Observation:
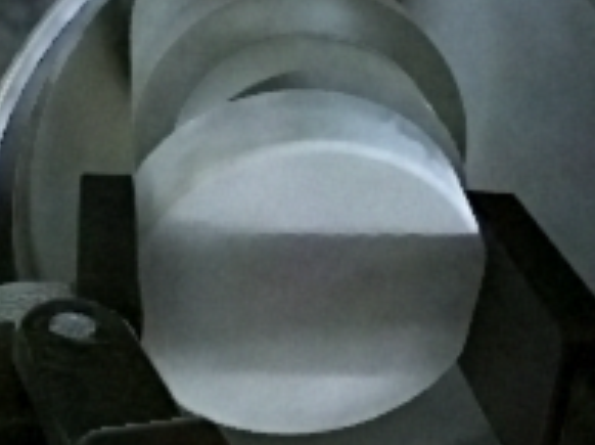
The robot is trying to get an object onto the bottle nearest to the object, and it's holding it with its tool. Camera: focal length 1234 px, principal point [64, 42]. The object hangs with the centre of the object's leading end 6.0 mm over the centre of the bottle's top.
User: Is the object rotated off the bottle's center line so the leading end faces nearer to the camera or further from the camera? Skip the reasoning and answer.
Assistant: Nearer

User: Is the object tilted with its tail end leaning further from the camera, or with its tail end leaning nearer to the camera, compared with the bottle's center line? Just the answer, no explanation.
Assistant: Further

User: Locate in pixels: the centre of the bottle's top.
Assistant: [318, 207]

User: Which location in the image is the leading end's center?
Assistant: [287, 238]

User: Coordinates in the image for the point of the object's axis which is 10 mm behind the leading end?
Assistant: [299, 286]

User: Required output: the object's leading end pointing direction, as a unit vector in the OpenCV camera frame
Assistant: [0.01, -0.46, 0.89]

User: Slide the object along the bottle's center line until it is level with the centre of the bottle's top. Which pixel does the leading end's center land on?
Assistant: [282, 220]

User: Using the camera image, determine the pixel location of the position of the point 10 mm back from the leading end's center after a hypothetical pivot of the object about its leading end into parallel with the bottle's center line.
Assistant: [297, 272]
